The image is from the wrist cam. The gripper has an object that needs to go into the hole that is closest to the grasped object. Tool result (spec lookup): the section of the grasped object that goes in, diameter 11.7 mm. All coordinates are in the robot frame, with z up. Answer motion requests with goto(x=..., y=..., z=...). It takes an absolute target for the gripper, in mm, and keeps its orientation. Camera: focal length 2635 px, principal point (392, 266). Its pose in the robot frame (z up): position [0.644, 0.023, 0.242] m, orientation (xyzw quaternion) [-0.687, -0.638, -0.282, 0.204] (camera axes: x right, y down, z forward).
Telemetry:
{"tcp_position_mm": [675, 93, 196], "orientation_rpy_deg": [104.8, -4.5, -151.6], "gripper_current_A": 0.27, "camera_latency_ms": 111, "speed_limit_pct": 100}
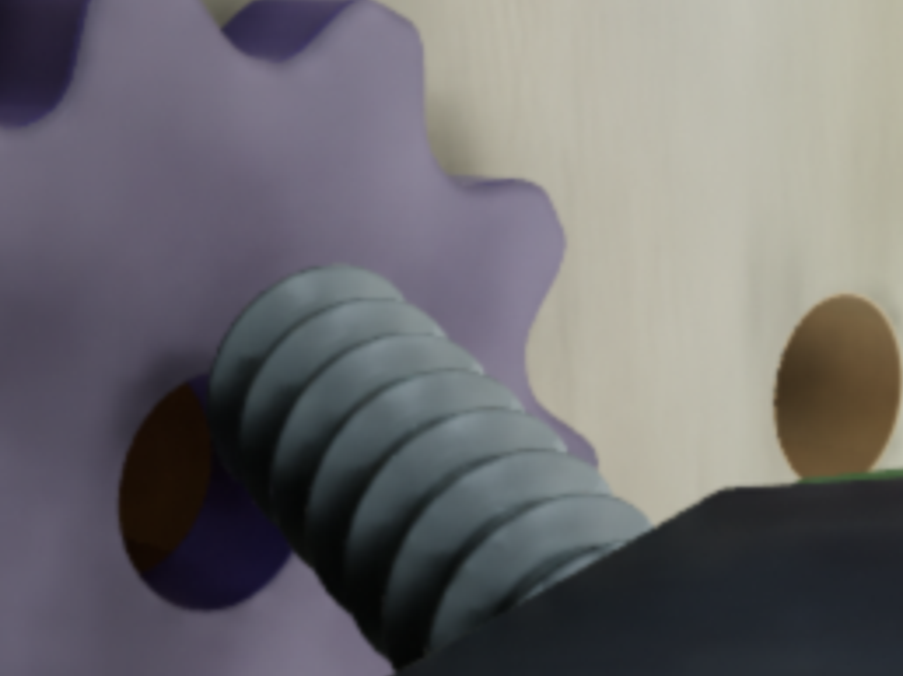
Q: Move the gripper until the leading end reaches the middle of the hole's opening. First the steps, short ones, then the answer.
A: Now at [675, 93, 196]
Move by [8, 0, -8]
x: 675 + 8 = 683
y: 93 + 0 = 93
z: 196 - 8 = 188
=> goto(x=683, y=93, z=188)

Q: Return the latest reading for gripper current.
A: 0.27 A
